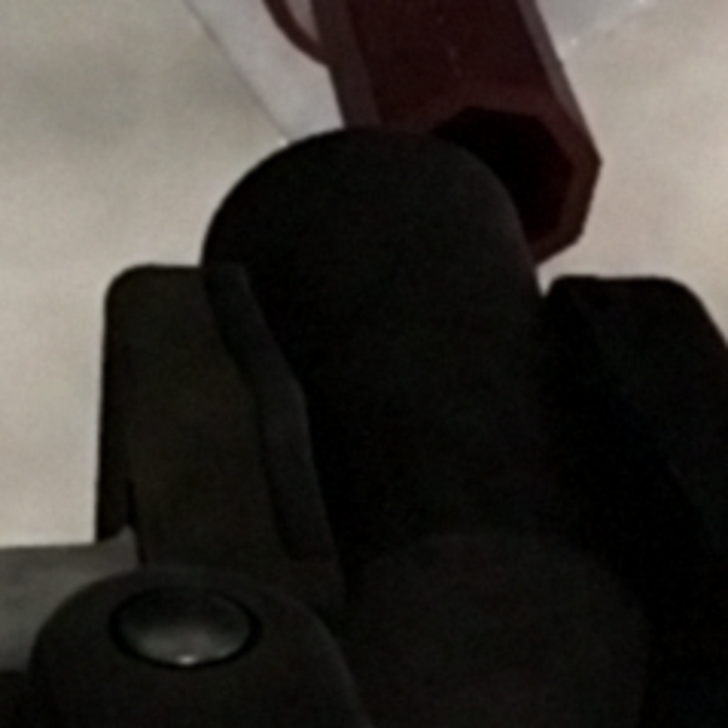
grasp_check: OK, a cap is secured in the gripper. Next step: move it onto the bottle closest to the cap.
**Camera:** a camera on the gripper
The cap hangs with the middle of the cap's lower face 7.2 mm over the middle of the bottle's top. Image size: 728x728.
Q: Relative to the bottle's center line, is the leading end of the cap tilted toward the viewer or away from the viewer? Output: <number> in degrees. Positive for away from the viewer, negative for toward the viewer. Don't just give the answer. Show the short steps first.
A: If it were straight, the cap would be seen about 29° from end-on
It's seen about 33° from end-on
Its tail end leans 33 - 29 = 4° away from the viewer, so its leading end points toward the viewer
Final answer: -4
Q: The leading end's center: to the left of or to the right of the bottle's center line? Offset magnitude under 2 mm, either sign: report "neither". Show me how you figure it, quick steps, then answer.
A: Leading end at (359, 261), bottle at (483, 184)
Gap along the axis ≈ 7.2 mm
Pushed straight on, it lands at (343, 198)
Its miss has a component of 138.7 px to the left
Scale that way ≈ 18.76 px/mm
Offset = 138.7 / 18.76 = 7.4 mm
Final answer: Left
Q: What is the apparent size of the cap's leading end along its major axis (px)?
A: 325 px
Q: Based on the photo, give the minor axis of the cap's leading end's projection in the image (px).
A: 268 px
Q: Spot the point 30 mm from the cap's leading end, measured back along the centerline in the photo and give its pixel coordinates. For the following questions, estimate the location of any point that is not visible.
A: (449, 619)
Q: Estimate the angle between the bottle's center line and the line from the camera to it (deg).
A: 29°
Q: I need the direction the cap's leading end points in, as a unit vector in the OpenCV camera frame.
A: [0.02, -0.50, 0.87]
